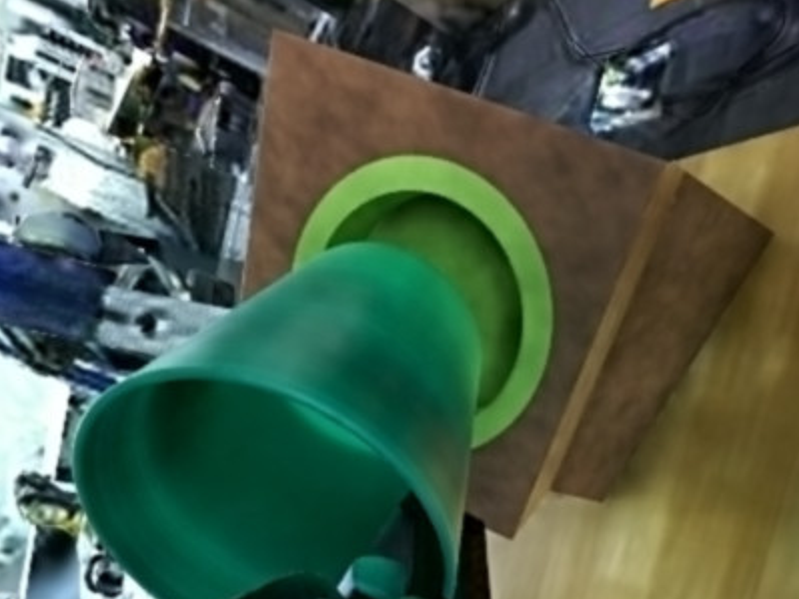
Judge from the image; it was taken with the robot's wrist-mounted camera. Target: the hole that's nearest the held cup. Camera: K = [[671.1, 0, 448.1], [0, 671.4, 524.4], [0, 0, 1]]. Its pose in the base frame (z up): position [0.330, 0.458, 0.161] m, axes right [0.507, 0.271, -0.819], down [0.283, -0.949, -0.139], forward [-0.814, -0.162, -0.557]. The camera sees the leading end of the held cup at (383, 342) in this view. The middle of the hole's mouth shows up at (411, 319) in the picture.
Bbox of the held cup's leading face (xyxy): [288, 240, 481, 425]
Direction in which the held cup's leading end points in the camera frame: [0.21, -0.67, 0.72]
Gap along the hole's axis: 10.8 mm
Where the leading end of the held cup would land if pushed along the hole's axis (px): (400, 335)
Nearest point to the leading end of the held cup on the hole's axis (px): (394, 324)
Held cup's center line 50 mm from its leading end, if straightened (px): (275, 380)
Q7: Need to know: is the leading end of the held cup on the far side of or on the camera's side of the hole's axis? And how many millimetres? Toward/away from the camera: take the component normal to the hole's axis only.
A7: Far side, 5.1 mm
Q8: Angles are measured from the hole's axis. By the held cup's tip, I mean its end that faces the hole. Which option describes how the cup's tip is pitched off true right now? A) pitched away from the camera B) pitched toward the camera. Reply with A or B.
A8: A
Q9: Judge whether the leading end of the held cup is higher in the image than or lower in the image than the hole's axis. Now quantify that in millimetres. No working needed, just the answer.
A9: Lower, 3.4 mm
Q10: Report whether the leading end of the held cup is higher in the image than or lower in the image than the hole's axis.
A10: Lower
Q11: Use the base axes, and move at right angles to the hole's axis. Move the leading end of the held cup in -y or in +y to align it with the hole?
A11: +y
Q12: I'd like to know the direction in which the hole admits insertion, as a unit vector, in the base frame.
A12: [-0.60, 0.34, -0.73]
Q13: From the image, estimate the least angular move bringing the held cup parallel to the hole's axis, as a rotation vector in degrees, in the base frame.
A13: [-15, -12, 7]
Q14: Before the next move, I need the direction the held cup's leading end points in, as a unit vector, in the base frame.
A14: [-0.66, 0.57, -0.48]
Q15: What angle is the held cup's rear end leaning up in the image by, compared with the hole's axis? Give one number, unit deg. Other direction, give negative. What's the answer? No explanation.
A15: -20
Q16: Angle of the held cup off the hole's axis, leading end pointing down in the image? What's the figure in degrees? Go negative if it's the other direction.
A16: -20
